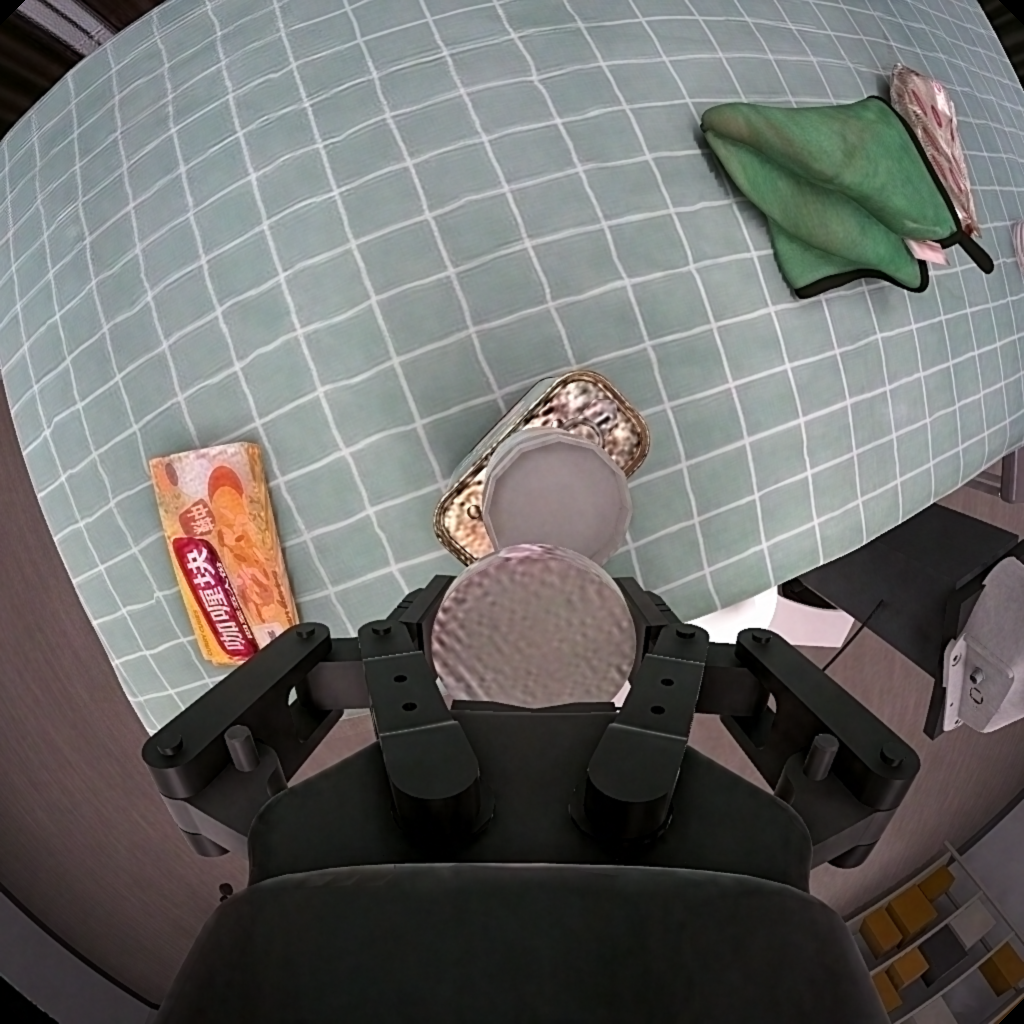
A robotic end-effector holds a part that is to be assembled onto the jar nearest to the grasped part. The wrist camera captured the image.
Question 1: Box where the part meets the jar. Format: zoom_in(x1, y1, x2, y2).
zoom_in(270, 300, 760, 790)
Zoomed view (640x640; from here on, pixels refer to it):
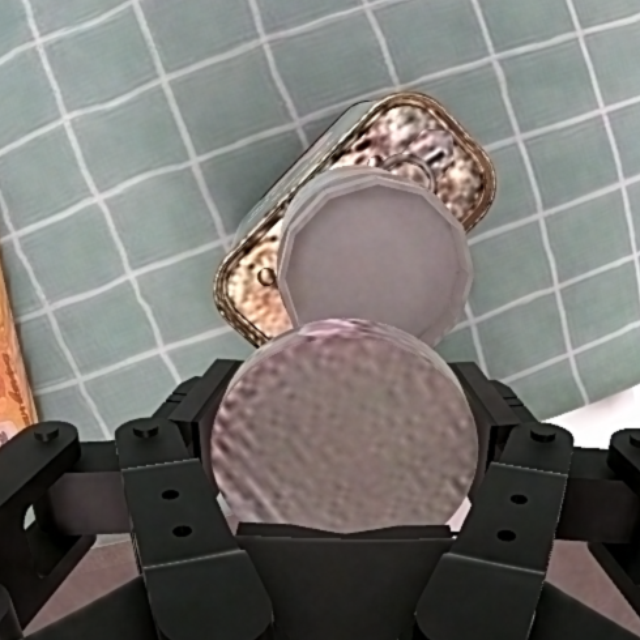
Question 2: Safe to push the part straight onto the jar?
Not yet. Tilt the part's back end 6 degrees right and 3 degrees away from the camera, pivoting on its leading end. Shift the part 20 mm right and 22 mm toward the camera. Then guide it straight on.
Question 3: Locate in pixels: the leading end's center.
(344, 437)
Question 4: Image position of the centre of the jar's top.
(378, 278)
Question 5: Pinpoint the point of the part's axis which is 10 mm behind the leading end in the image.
(344, 461)
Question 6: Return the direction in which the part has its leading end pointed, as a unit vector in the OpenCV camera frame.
[0.04, -0.25, 0.97]
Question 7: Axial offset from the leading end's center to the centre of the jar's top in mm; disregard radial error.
29 mm
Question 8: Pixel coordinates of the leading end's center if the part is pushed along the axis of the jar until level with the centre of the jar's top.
(332, 382)
